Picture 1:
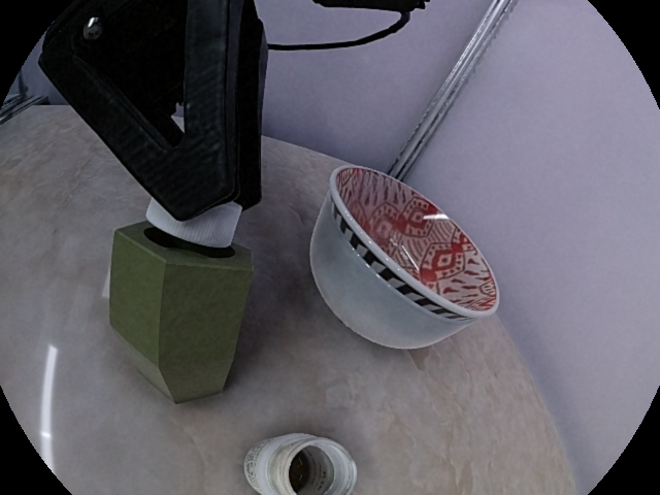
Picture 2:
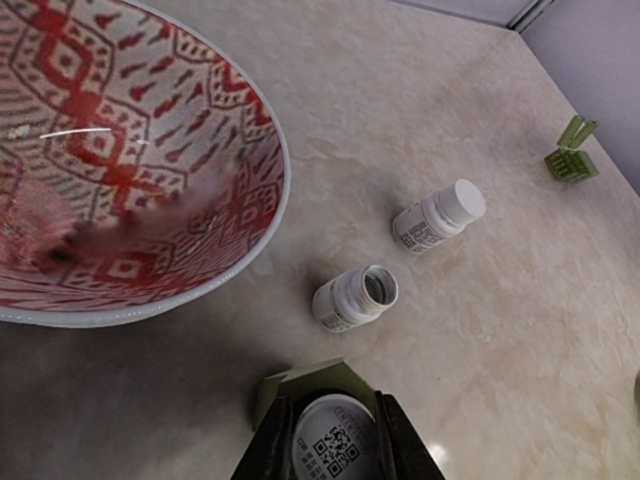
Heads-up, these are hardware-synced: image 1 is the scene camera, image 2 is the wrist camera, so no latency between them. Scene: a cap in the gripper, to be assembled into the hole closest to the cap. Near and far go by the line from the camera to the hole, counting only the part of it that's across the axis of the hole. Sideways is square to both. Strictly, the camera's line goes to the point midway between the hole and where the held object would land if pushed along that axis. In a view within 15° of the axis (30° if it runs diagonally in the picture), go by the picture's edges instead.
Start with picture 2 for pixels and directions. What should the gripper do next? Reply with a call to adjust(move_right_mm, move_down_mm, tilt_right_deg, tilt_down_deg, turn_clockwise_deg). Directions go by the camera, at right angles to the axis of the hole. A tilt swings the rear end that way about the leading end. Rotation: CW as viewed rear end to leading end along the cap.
adjust(-2.3, -0.2, 1, 5, 0)
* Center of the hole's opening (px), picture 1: [190, 240]
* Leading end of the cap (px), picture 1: [188, 228]
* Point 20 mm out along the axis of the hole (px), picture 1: [208, 173]
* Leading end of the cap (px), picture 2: [336, 441]
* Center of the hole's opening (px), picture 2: [329, 437]
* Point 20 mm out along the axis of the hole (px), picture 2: [328, 460]
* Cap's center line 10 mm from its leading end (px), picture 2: [336, 448]
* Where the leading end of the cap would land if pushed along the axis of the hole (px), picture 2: [336, 438]
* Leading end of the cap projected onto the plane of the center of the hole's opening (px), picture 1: [185, 241]

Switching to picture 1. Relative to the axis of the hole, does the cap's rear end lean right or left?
Right

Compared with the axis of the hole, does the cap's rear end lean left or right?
Right
